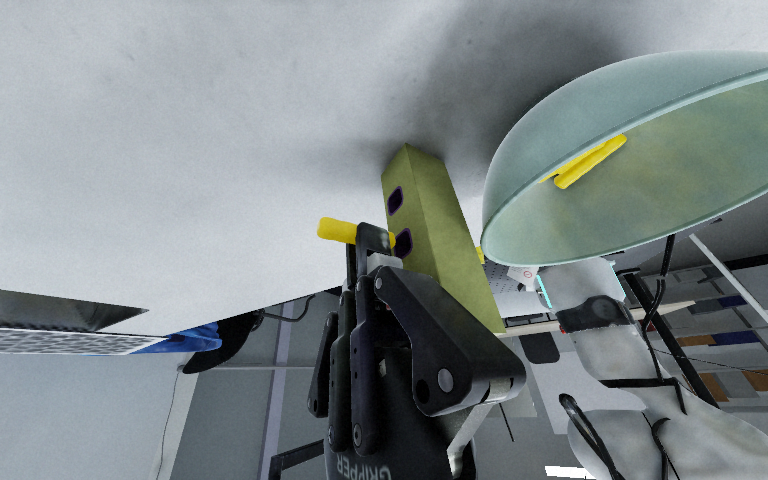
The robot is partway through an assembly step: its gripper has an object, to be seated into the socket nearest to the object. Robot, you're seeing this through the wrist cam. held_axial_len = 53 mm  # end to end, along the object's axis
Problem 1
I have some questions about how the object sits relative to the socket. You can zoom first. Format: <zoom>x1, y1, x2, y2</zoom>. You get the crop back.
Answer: <zoom>330, 200, 430, 300</zoom>
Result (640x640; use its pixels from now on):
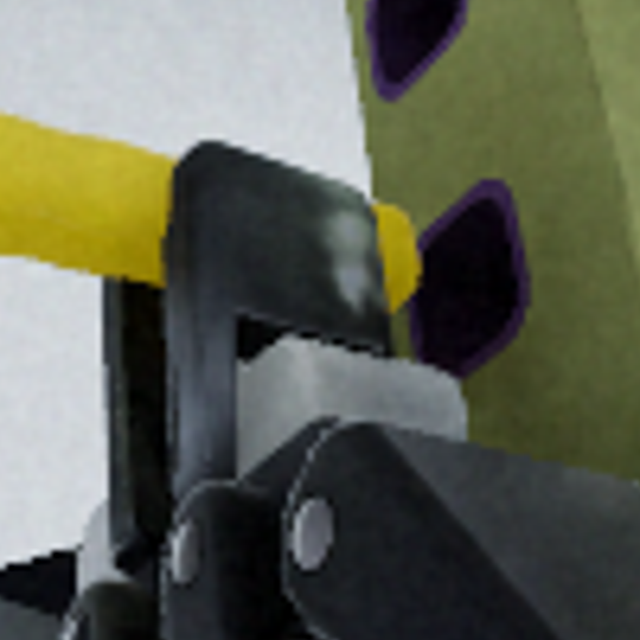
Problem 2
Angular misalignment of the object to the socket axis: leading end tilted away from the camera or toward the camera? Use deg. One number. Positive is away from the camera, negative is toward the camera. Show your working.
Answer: Leading end at [398, 271]
30 mm back along its center line: [149, 216]
If it were straight, that would be at [150, 210]
The difference has a component of 0.7 px toward the camera
At about 3.78 px/mm, that's 0.7 / 3.78 = 0.2 mm
Its tail end leans asin(0.2 / 30) = 0° that way
=> 0
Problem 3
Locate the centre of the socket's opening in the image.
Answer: [463, 285]
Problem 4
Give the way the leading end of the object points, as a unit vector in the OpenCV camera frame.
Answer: [0.85, 0.19, 0.50]
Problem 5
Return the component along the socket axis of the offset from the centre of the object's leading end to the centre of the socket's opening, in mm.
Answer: 6.9
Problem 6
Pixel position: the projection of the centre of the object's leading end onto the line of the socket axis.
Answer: [412, 273]
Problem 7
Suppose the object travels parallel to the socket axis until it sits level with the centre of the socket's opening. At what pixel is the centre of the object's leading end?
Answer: [449, 283]
